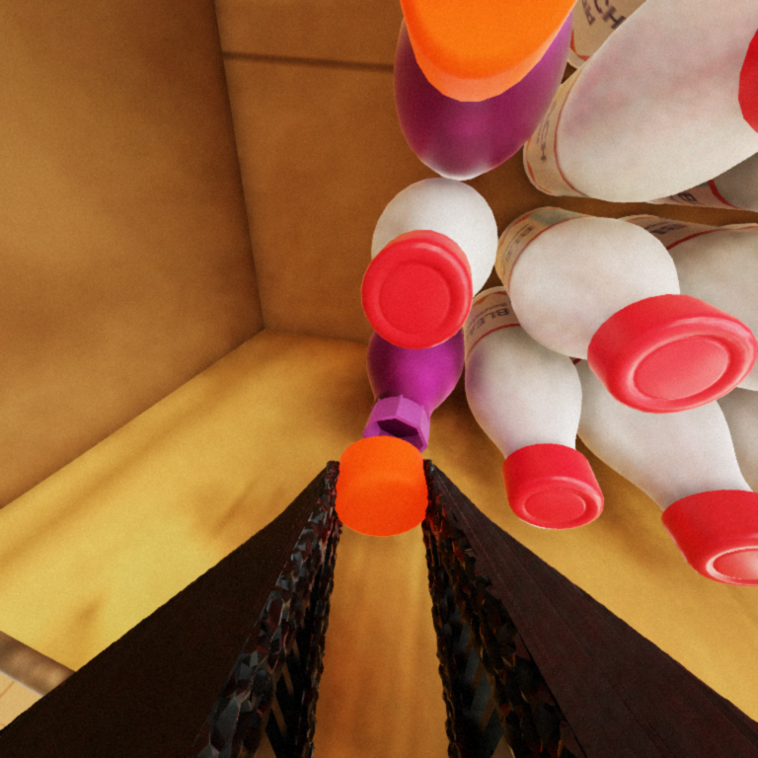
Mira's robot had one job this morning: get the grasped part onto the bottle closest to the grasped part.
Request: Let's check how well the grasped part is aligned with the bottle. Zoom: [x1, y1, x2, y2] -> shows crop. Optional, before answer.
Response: [310, 400, 490, 580]
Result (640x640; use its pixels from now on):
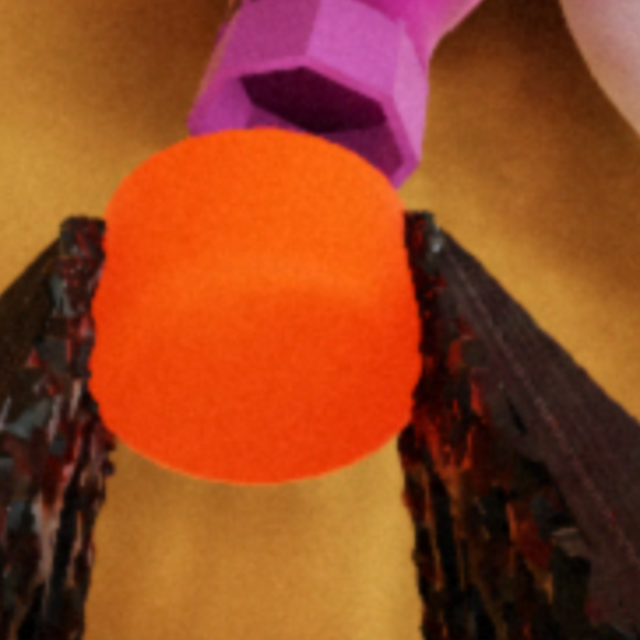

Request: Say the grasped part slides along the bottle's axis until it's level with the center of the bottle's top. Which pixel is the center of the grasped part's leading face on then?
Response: x=281, y=151

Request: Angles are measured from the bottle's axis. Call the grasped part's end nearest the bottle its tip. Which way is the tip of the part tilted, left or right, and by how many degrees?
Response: Left, 11.6 degrees

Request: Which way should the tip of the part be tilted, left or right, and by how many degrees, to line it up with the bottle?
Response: Right, 11.6 degrees

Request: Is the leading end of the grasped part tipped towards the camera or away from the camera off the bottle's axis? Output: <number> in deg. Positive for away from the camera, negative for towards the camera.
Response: 6.7

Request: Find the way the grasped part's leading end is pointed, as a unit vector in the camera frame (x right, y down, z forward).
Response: [0.00, -0.49, 0.87]

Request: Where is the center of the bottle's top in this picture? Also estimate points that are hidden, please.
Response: x=300, y=143

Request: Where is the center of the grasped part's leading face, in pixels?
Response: x=255, y=247

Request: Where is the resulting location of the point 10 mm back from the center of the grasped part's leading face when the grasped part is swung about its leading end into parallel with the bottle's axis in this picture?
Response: x=231, y=338

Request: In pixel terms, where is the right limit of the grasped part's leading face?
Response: x=407, y=267

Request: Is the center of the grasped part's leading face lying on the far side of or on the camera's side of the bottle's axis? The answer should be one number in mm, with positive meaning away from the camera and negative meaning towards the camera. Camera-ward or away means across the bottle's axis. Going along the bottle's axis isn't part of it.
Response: 2
